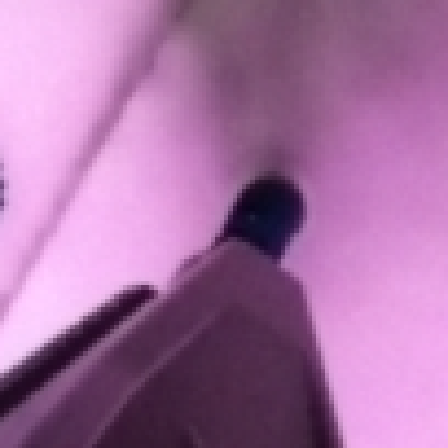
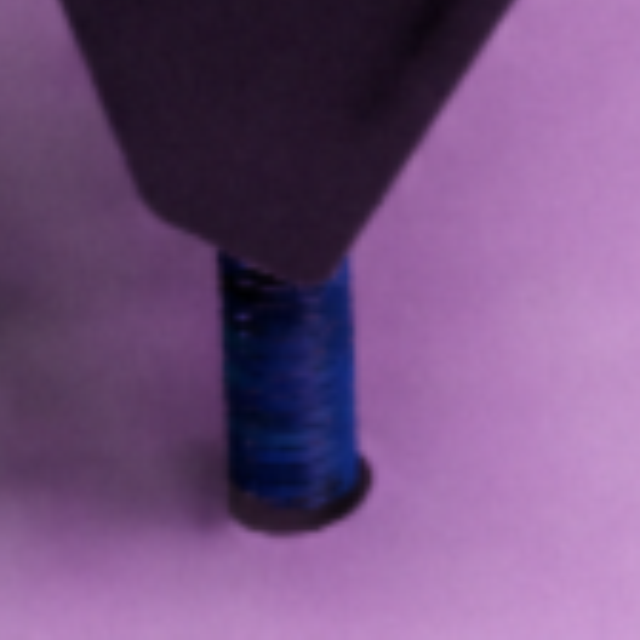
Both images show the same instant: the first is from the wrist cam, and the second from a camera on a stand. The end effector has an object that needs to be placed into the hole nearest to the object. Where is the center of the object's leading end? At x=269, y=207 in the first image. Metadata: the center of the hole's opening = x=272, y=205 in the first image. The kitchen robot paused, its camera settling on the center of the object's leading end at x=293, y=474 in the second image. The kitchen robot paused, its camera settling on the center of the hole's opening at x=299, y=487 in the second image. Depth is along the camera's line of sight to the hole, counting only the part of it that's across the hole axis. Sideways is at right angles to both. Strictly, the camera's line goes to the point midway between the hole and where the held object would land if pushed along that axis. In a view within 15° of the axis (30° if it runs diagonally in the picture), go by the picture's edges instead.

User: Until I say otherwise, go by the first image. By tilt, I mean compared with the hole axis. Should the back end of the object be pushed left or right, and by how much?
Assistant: Left, 9.1°
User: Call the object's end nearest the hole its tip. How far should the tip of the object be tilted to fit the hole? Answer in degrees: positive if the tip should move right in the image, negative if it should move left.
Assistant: +9.1°
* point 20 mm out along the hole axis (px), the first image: x=204, y=279
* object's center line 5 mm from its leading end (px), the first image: x=259, y=227
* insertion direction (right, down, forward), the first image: [0.43, -0.41, 0.80]
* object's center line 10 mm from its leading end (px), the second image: x=287, y=337
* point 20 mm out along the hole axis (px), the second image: x=239, y=230
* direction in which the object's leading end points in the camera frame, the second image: [0.00, 0.87, 0.49]
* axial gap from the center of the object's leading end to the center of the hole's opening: 0.0009 m
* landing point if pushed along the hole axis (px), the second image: x=296, y=485
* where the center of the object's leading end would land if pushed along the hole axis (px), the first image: x=272, y=204
